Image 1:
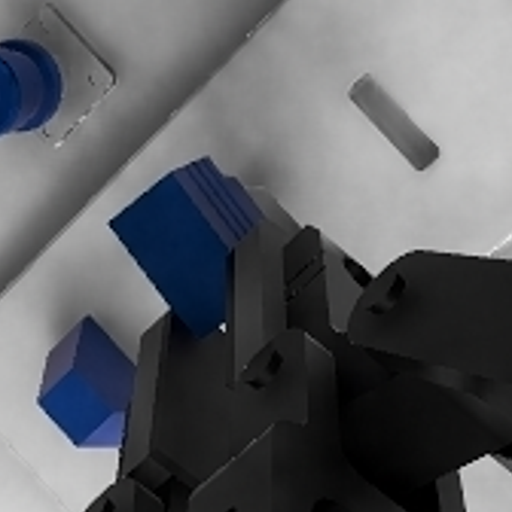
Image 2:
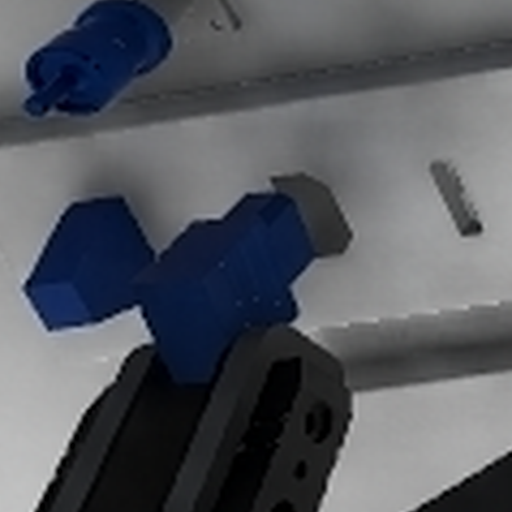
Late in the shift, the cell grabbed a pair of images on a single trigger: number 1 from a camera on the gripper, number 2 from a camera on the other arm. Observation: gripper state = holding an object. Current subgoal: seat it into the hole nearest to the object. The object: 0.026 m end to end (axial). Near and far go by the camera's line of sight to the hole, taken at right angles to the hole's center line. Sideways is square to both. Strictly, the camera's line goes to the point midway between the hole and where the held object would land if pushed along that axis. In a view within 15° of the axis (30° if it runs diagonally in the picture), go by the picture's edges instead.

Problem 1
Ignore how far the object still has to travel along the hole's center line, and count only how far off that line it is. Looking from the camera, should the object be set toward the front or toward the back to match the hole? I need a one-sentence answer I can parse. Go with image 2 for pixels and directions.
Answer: It should be set toward the back.

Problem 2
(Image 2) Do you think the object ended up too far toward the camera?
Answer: Yes

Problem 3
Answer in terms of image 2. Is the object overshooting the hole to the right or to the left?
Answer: left

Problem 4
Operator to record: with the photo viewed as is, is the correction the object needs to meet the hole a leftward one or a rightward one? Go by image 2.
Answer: Rightward

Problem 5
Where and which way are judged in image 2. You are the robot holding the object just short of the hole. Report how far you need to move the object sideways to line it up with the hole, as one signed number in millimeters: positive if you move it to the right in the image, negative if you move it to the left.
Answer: +2 mm
